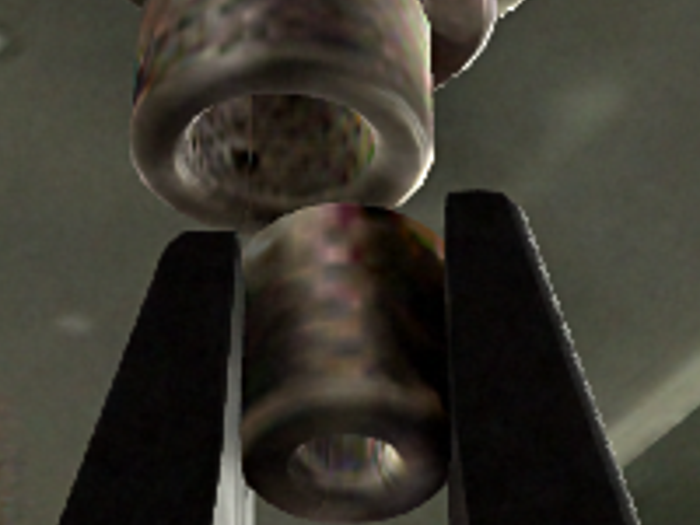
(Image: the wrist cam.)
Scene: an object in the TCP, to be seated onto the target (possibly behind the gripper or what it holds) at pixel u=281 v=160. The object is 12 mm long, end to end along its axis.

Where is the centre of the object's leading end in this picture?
[346, 261]

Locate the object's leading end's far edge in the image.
[345, 327]

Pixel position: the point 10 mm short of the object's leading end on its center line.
[348, 428]

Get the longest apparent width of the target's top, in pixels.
306 px

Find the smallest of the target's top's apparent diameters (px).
182 px

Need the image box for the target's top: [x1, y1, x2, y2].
[128, 66, 434, 248]

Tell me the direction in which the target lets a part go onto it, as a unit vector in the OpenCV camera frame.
[0.00, -0.73, 0.69]

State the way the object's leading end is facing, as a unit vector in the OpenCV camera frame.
[0.00, -0.69, 0.72]

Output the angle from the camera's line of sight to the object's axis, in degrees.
53°

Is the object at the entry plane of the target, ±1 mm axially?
No

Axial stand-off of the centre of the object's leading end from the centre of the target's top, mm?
5 mm

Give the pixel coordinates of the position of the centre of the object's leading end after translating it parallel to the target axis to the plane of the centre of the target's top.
[345, 187]

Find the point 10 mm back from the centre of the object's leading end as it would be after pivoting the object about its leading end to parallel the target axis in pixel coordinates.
[347, 433]

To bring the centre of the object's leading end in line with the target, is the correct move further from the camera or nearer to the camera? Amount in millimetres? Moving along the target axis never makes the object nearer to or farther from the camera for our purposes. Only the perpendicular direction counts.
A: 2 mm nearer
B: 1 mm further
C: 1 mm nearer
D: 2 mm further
A

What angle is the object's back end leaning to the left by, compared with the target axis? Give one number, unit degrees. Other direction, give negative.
0

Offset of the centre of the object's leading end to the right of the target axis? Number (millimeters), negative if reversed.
+3

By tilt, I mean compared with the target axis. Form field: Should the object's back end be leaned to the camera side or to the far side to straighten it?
The back end should be leaned 3° to the far side.

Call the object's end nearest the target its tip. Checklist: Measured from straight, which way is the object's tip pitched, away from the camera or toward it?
The tip is pitched 3° away from the camera.

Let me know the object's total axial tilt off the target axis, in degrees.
3°
